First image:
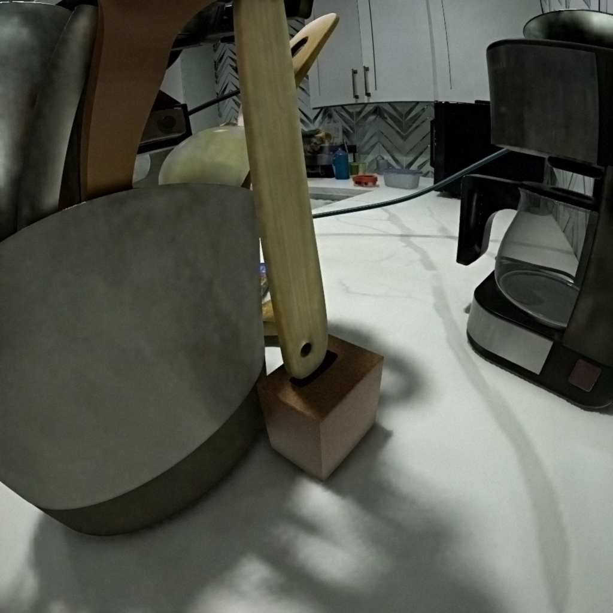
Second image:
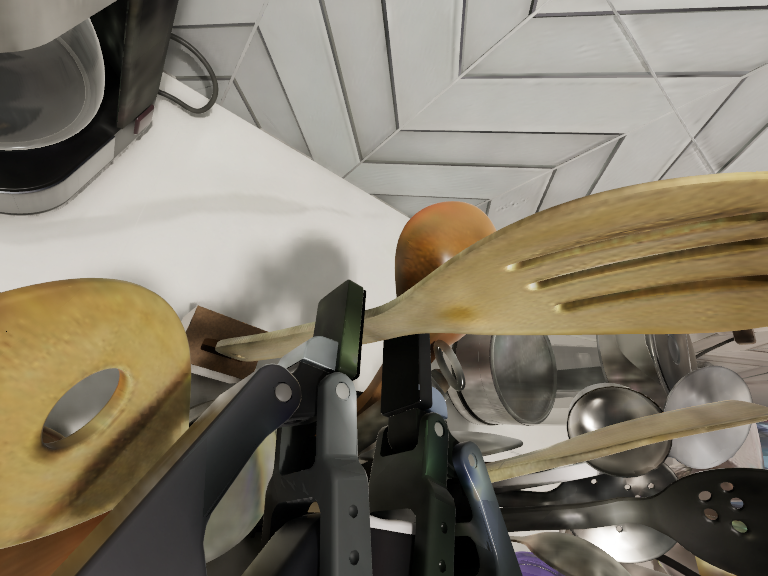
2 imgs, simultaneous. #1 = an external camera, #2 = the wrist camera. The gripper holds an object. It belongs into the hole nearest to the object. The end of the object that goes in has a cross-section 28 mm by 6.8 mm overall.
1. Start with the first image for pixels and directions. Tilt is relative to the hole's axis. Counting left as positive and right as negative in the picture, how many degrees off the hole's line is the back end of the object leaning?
2°
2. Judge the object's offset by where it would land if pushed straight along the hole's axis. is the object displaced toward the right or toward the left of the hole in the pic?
toward the left
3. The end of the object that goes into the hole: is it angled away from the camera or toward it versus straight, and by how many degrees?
Away from the camera, 3°
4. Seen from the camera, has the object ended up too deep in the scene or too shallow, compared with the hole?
Too shallow
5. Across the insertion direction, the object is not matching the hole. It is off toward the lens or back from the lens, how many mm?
Toward the lens, 1.7 mm.
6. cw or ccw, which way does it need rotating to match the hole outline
ccw
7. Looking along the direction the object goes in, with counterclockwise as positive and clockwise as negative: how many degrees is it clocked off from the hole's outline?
-3°
